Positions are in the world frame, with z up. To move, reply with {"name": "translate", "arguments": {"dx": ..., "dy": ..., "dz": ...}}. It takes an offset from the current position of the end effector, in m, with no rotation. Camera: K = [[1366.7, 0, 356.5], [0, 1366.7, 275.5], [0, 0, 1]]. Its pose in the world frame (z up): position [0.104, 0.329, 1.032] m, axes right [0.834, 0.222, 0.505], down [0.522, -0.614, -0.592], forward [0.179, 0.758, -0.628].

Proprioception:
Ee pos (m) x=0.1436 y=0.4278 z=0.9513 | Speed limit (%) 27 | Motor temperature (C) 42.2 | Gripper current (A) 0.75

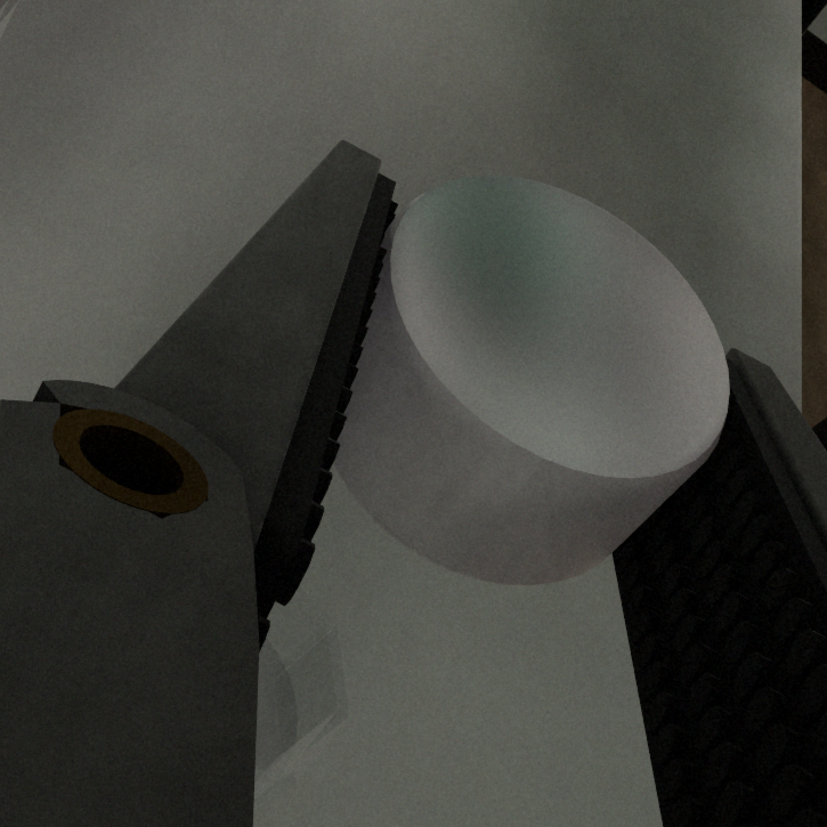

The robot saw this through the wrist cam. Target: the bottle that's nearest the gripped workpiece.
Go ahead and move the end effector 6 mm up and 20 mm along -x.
{"name": "translate", "arguments": {"dx": -0.0200, "dy": 0.0000, "dz": 0.0060}}

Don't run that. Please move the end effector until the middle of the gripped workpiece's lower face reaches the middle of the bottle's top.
{"name": "translate", "arguments": {"dx": -0.0032, "dy": -0.0086, "dz": -0.0373}}
